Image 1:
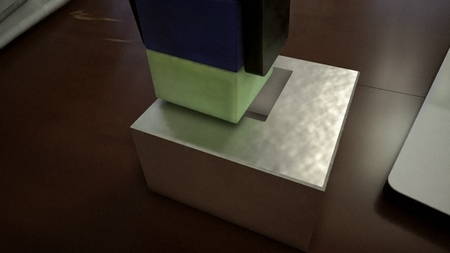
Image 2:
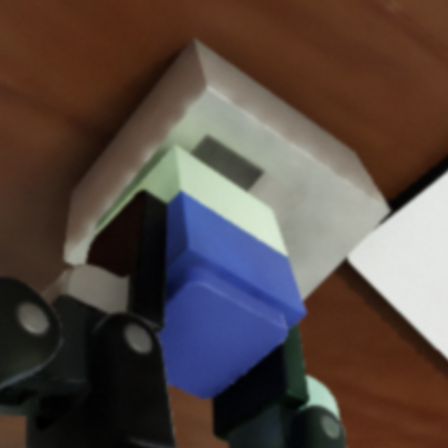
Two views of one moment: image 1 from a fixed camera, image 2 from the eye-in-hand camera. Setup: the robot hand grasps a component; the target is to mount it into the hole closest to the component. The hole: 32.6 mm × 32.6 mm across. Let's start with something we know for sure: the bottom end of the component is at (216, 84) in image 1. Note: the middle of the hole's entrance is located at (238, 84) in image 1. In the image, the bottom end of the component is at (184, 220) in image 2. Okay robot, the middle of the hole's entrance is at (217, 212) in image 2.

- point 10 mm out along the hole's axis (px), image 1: (238, 60)
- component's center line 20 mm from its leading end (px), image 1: (213, 35)
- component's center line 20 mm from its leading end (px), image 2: (191, 271)
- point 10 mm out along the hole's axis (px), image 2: (222, 235)
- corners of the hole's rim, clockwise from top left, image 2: (206, 133), (306, 197), (227, 281), (128, 226)
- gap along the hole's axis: 1.7 mm
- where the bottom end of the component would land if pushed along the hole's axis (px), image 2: (184, 216)
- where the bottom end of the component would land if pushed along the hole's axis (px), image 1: (216, 88)

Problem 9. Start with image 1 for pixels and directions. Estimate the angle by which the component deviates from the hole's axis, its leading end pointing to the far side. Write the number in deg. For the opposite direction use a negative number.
+1

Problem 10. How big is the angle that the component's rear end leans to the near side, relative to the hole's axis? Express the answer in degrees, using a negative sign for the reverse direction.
+1

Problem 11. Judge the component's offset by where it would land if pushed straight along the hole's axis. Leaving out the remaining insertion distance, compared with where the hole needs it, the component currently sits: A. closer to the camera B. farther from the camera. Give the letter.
A

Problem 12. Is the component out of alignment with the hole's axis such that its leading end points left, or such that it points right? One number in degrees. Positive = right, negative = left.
0

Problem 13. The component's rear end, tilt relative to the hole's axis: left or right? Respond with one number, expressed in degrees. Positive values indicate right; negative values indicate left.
0

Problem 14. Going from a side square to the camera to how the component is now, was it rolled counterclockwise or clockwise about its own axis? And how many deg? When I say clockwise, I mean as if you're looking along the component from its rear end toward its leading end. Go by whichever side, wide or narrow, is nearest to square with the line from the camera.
30 degrees clockwise

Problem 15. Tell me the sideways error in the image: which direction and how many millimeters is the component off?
Left, 8.3 mm

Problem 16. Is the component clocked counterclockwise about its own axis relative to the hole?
no

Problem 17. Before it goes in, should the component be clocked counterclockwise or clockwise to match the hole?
counterclockwise

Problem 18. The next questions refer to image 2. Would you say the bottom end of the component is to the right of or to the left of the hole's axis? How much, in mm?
8.6 mm left

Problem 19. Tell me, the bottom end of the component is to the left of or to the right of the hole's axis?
left
